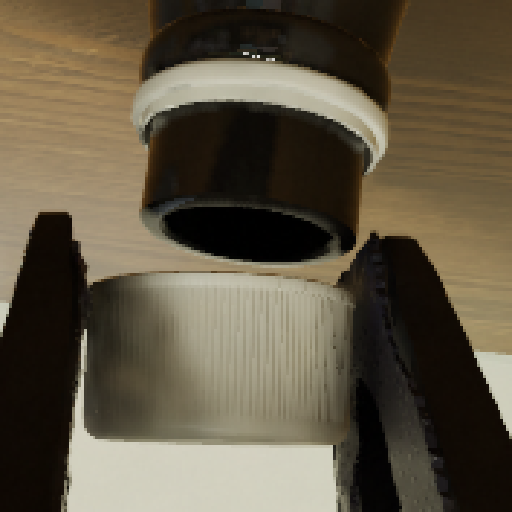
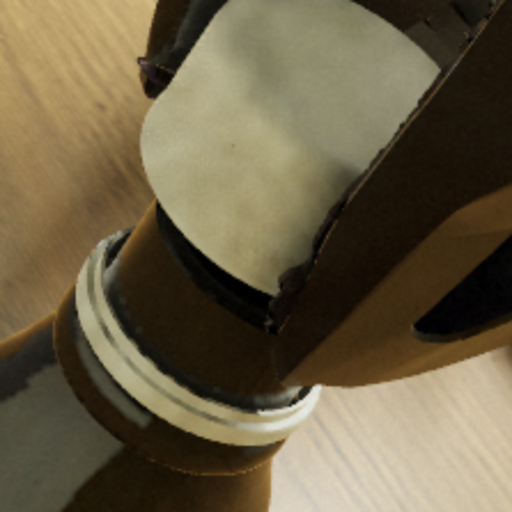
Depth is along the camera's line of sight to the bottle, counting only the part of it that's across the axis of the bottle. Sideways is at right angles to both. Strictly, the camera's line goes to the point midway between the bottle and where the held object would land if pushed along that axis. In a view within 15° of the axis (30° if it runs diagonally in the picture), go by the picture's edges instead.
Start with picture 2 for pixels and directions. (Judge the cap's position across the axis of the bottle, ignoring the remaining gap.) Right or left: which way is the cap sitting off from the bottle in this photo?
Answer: left
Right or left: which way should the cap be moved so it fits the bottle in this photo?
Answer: right
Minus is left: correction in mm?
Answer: 2.8 mm
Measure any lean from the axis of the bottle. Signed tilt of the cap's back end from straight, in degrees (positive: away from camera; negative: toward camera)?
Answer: -7°
